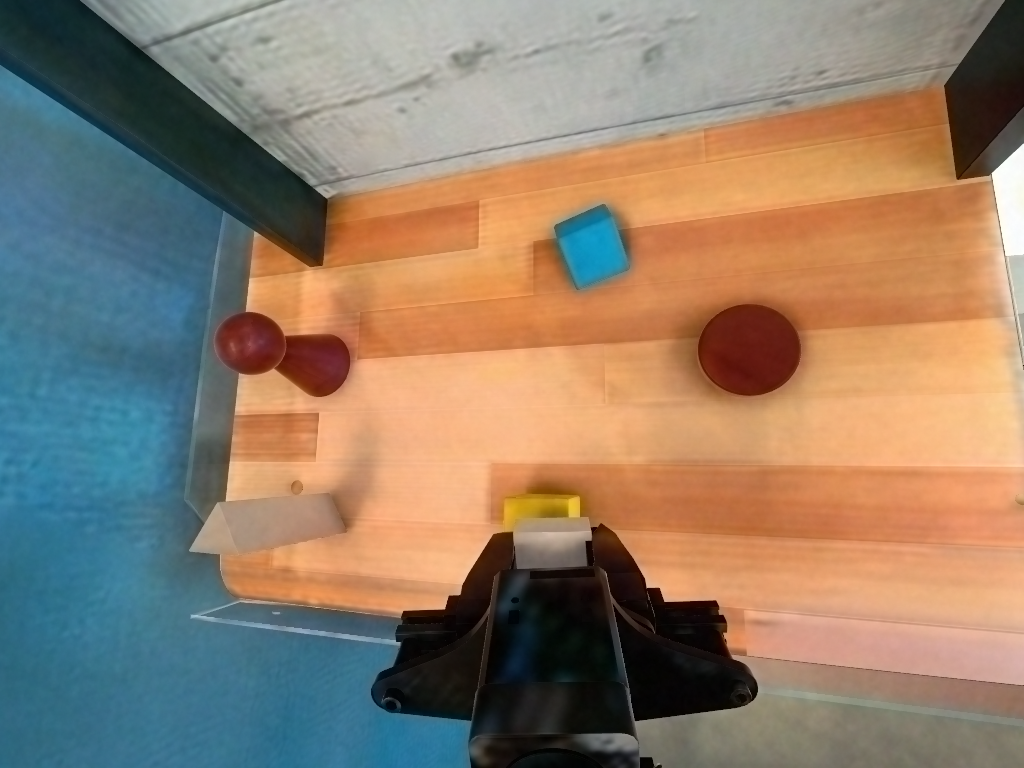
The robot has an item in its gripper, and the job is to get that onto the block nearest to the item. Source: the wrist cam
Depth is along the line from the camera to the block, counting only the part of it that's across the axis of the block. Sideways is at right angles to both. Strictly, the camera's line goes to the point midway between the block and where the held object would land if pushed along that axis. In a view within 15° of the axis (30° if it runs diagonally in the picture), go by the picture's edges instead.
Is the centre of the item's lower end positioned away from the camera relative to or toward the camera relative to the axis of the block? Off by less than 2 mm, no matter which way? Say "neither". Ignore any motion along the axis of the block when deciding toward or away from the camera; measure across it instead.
toward

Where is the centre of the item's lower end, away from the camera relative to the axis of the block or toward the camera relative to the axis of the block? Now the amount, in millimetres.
toward, 6.0 mm

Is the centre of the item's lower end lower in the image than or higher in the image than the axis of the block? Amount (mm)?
lower, 10.4 mm

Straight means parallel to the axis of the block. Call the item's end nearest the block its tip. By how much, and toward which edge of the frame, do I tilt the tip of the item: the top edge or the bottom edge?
20° toward the bottom edge

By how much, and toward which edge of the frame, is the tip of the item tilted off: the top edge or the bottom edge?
20° toward the top edge

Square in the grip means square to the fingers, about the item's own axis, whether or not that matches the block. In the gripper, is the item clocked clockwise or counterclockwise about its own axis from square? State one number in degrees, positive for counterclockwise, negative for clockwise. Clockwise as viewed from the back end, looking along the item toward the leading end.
-2

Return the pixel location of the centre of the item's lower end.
(553, 552)

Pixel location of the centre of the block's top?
(535, 532)

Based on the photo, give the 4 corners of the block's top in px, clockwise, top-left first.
(502, 496), (568, 498), (569, 571), (502, 566)

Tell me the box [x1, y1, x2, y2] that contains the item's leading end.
[515, 516, 590, 587]

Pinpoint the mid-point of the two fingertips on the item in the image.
(553, 550)

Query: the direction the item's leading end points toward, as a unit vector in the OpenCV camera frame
[0.07, -0.10, 0.99]

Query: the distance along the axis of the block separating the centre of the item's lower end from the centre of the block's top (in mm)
12.0 mm

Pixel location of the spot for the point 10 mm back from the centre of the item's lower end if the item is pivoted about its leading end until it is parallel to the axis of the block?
(547, 556)

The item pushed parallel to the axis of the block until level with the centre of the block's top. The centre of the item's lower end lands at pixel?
(559, 547)

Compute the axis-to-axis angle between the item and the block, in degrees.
20°
